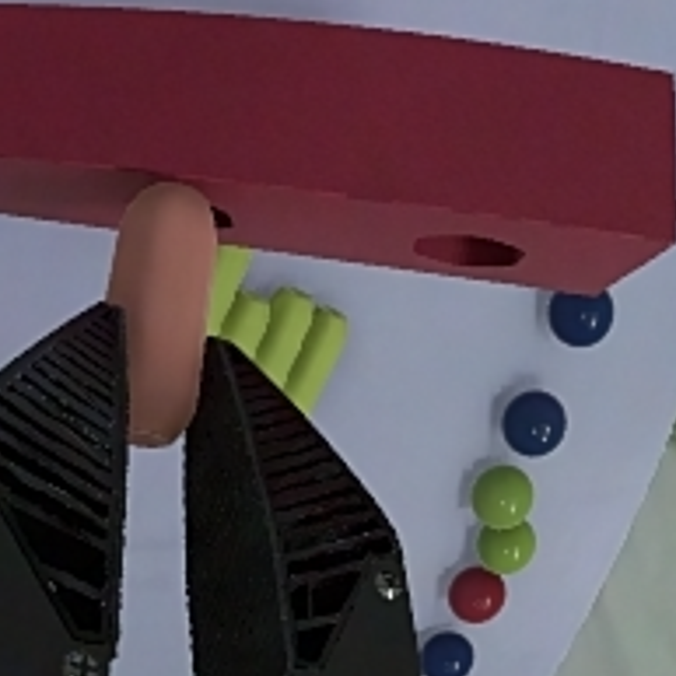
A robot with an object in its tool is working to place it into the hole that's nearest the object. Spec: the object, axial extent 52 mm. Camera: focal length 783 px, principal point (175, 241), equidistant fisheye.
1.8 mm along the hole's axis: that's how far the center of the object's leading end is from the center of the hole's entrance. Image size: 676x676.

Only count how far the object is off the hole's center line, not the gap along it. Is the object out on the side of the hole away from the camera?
No
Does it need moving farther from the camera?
Yes.
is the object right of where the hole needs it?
no
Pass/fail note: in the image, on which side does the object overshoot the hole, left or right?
Left
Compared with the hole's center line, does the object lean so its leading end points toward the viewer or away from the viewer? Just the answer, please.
away
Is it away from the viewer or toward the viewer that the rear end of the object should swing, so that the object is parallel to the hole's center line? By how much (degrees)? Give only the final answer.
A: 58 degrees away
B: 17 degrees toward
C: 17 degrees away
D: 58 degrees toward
C
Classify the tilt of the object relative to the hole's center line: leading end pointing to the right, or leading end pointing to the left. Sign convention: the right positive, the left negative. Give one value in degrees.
-2
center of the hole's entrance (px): (179, 213)
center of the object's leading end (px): (174, 199)
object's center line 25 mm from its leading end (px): (157, 305)
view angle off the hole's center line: 75 degrees
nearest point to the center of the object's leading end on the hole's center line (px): (177, 220)
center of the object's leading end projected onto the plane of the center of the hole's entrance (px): (176, 191)
